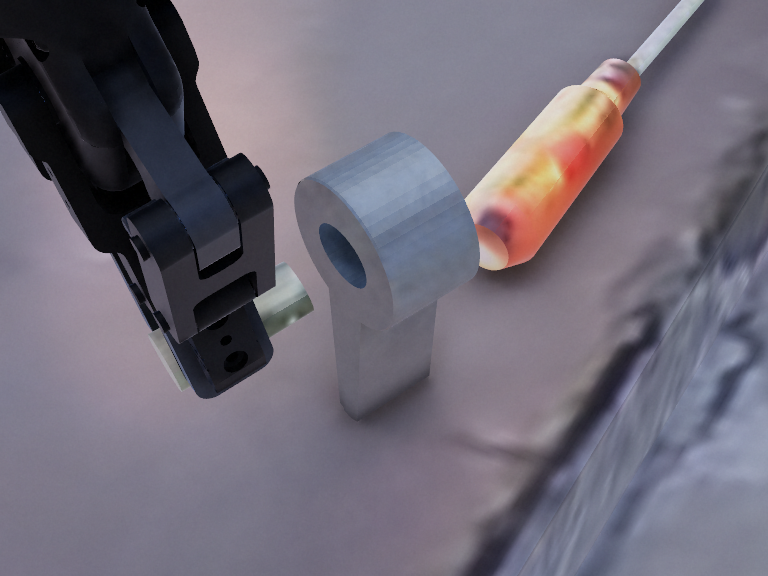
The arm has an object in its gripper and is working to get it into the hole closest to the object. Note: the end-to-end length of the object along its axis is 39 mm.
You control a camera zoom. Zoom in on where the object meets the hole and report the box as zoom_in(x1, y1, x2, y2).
zoom_in(80, 100, 440, 460)
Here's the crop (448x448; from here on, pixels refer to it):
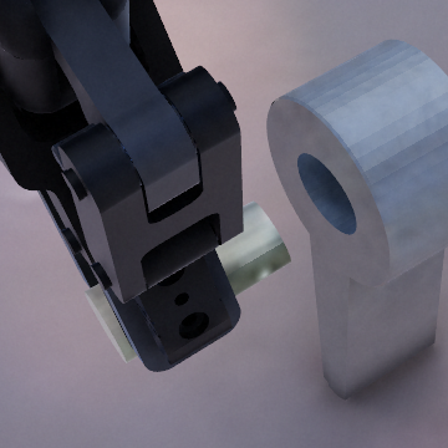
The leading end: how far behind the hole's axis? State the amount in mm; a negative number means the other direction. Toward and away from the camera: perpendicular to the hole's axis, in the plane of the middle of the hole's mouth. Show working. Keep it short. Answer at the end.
Leading end at (271, 231), hole at (326, 194)
Gap along the axis ≈ 14.2 mm
Pushed straight in, it lands at (327, 200)
Its miss has a component of 2.4 px away from the viewer
Scale that way ≈ 1.72 px/mm
Offset = 2.4 / 1.72 = 1.4 mm
So: +1.4
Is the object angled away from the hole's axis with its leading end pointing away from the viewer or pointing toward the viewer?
toward
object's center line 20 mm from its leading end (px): (187, 279)
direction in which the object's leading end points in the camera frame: [0.85, -0.49, 0.21]
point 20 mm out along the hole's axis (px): (247, 239)
